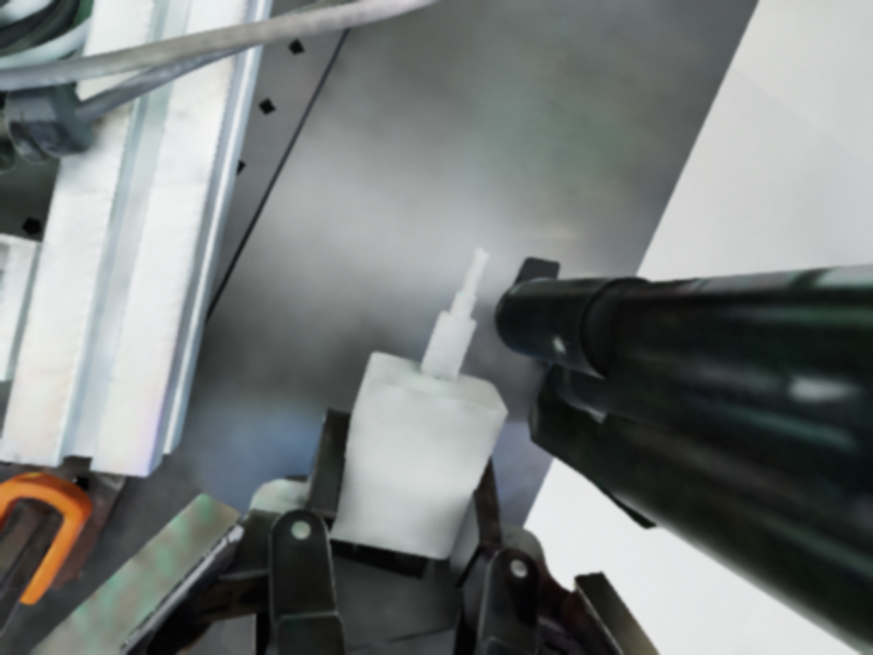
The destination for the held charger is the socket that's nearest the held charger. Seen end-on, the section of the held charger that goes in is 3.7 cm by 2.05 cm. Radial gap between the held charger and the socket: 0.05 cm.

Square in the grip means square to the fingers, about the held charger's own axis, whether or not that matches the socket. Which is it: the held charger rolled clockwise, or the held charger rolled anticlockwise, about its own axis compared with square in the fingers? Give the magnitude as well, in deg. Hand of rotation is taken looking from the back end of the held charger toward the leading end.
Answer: 1° anticlockwise

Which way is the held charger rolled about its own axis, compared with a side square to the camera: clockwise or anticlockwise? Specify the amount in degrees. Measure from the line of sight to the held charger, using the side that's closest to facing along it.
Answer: 15° anticlockwise

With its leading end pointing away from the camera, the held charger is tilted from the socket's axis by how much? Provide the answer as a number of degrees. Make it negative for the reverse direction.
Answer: -1

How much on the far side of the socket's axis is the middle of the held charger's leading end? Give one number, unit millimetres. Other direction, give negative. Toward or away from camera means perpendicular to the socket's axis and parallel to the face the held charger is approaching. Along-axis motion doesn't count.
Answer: -4

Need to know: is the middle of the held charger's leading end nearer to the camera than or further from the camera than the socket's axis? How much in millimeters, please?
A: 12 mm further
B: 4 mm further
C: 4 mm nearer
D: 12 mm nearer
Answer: C

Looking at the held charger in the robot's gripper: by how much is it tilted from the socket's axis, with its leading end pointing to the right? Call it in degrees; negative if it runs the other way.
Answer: -1

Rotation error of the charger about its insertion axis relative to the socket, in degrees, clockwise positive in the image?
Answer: -9

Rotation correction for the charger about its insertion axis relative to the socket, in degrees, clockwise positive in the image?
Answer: +9
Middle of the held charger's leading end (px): (376, 550)
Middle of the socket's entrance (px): (374, 540)
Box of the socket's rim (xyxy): [304, 501, 436, 583]
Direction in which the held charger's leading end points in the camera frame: [-0.32, 0.91, 0.27]
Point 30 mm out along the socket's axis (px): (402, 456)
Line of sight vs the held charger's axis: 52°
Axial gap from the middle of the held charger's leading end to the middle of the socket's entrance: 0 mm
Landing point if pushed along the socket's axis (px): (376, 551)
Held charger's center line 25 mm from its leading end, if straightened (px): (400, 479)
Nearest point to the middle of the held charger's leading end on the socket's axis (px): (374, 540)
